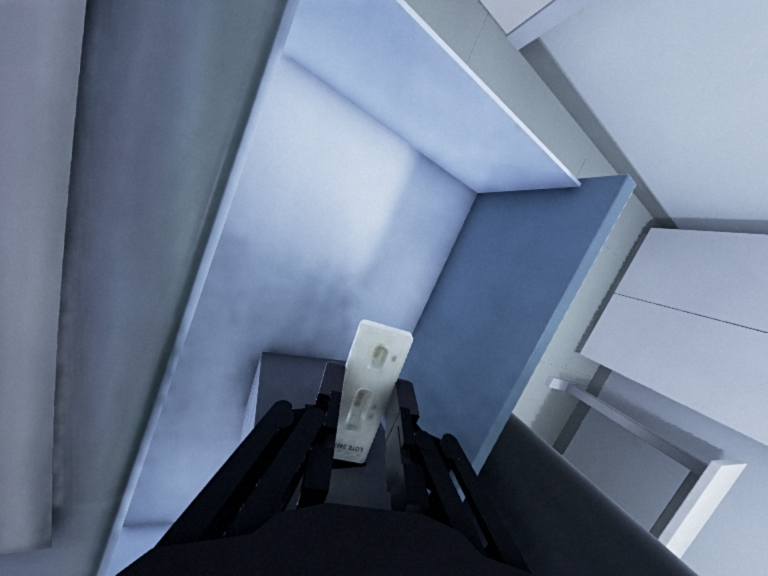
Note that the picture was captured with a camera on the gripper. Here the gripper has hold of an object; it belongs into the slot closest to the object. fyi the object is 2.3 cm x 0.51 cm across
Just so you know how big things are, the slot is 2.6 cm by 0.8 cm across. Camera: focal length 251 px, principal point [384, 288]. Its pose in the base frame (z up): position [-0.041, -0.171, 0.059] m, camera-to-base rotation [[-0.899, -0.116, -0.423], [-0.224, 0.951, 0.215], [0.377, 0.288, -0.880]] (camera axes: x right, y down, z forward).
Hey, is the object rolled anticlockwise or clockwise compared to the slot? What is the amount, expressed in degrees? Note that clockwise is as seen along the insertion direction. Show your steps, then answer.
Across its leading end, its midline runs from [316, 451] to [363, 459]
Matched to the slot, that would run from [316, 457] to [362, 453]
So it's rolled about 17° clockwise
So: 17° clockwise
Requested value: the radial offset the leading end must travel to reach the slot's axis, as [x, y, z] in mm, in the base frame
[-0.4, 0.0, 0.2]
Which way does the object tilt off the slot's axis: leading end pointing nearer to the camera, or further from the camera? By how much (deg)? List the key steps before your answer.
Leading end at [340, 455]
50 mm back along its center line: [373, 365]
If it were straight, that would be at [375, 362]
The difference has a component of 2.9 px nearer to the camera
At about 1.04 px/mm, that's 2.9 / 1.04 = 2.8 mm
Its rear end leans asin(2.8 / 50) = 3° that way, so its leading end points further from the camera
So: 3° further
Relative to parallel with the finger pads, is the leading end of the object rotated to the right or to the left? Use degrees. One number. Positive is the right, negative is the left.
0
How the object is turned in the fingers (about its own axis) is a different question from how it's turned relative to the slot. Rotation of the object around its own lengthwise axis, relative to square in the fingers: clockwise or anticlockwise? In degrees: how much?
0°
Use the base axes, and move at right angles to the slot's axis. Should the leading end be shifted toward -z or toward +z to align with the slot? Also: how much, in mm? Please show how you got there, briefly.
Move to the right ≈ 0.4 mm, along [-0.85, 0.10, 0.52]
Move further from the camera ≈ 0.0 mm, along [-0.51, 0.06, -0.86]
z: 0.4 × 0.52 + 0.0 × -0.86 = 0.2 mm
So: 0.2 mm +z
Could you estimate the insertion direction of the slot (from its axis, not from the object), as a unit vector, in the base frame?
[0.12, 0.99, 0.00]
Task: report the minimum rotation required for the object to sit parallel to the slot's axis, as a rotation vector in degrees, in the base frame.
[3, 0, -2]
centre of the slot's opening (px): [339, 460]
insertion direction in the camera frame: [-0.33, 0.93, 0.16]
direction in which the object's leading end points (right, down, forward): [-0.32, 0.92, 0.22]
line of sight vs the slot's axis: 46°
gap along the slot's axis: 2.8 mm
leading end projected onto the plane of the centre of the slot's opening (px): [338, 460]
